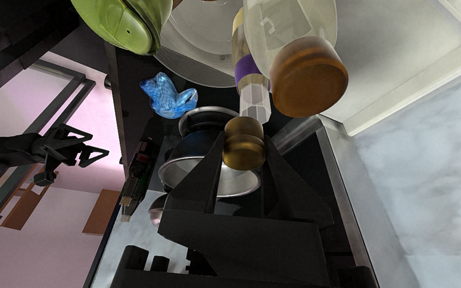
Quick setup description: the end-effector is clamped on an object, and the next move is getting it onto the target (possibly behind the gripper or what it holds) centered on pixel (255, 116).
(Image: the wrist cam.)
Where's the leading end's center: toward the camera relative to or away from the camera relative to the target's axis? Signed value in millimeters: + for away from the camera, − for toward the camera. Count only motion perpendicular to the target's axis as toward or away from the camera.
5.8
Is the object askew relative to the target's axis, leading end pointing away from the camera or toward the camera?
Away
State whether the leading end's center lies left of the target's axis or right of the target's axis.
Left
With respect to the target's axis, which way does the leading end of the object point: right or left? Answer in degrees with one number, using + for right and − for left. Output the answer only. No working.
0
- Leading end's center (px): [243, 129]
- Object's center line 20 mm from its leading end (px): [243, 147]
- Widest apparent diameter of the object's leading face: 38 px
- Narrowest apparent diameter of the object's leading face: 26 px
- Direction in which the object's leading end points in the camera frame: [0.05, -0.79, 0.61]
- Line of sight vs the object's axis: 48 degrees
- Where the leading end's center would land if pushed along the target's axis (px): [243, 121]
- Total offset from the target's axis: 12.0 mm
